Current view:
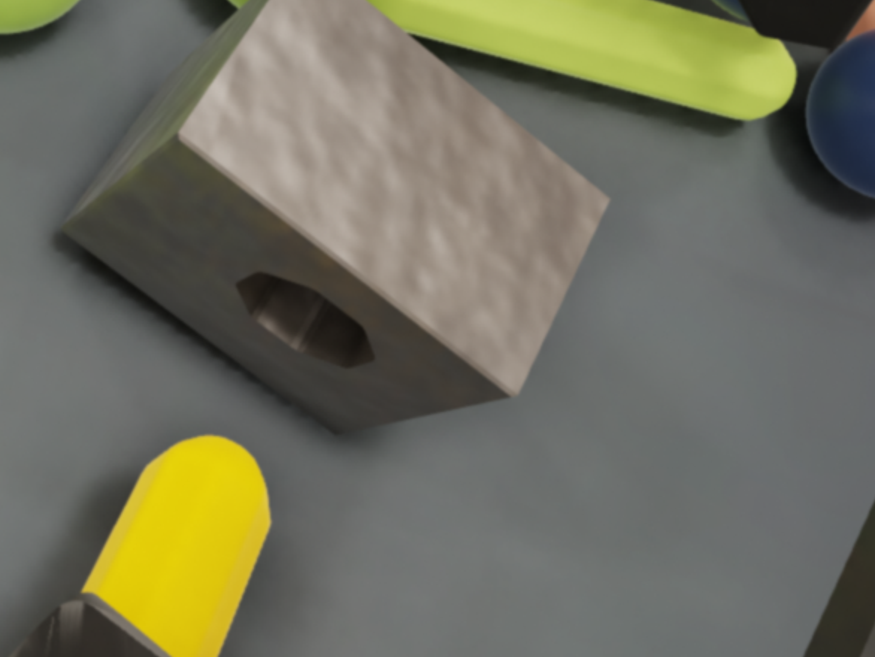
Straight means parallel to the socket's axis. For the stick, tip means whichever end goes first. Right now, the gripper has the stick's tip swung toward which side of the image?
Left
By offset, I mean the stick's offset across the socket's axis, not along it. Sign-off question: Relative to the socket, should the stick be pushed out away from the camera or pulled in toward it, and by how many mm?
In toward the camera, 2 mm
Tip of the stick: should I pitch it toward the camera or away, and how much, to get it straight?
Toward, 21°
